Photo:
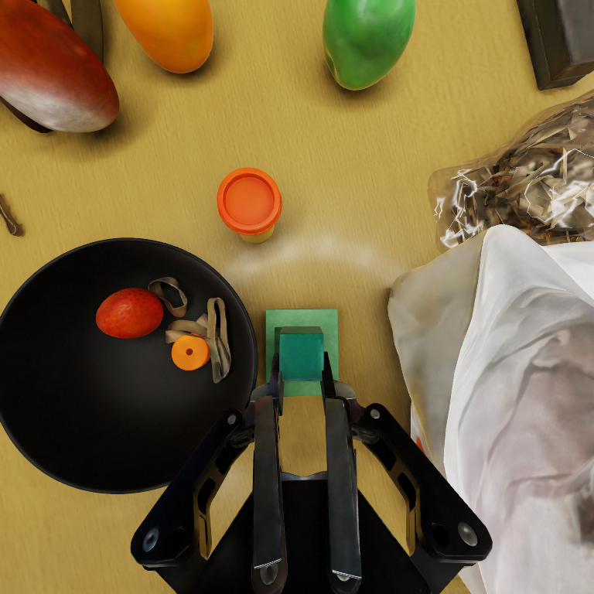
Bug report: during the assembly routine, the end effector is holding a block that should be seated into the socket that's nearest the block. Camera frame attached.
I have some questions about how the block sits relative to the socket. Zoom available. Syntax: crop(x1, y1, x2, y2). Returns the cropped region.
crop(250, 270, 360, 380)
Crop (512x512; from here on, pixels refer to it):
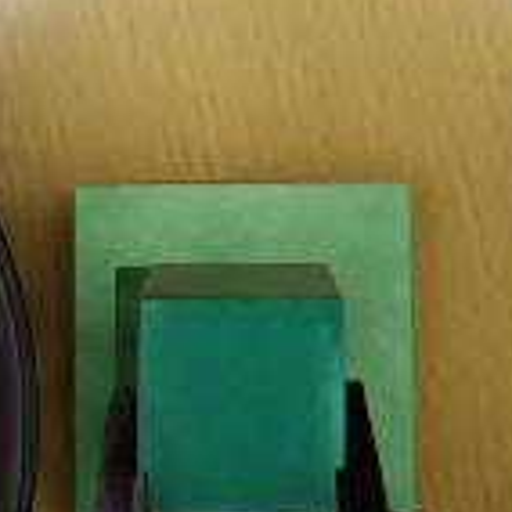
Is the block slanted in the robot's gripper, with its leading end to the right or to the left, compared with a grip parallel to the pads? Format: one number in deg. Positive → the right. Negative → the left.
2
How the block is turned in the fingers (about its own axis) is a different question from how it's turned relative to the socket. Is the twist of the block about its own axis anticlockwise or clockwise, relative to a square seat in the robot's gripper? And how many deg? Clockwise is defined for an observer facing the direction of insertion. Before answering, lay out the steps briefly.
Across its leading end, its midline runs from (154,358) to (330,360)
Square in the fingers, that would run from (154,362) to (330,355)
So it's rolled about 3° clockwise
Answer: clockwise, 3°
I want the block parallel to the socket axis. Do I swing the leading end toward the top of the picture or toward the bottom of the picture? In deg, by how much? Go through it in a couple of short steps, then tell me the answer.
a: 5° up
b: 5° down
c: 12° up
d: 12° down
Leading end at (242,359)
20 mm back along its center line: (238,400)
If it were straight, that would be at (255,387)
The difference has a component of 12.7 px toward the bottom of the picture
At about 6.59 px/mm, that's 12.7 / 6.59 = 1.9 mm
Its back end leans asin(1.9 / 20) = 5° that way, so its leading end points toward the top of the picture
Answer: b
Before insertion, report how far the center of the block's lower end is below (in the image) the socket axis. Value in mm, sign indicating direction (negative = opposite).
-3.8
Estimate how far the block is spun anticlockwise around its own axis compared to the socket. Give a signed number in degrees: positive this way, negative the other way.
0
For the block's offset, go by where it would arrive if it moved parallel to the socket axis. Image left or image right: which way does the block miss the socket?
Image right
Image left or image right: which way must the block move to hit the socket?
Image left
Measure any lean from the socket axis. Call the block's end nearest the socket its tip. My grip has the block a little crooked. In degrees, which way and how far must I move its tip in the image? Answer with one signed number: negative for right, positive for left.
7°
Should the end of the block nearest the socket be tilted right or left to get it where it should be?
left
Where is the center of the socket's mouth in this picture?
(202,360)
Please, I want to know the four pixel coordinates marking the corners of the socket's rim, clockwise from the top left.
(113,265), (287,262), (290,453), (114,460)
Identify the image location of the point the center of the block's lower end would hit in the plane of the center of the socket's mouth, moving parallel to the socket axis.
(233,339)
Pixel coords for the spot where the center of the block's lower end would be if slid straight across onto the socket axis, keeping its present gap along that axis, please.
(208,381)
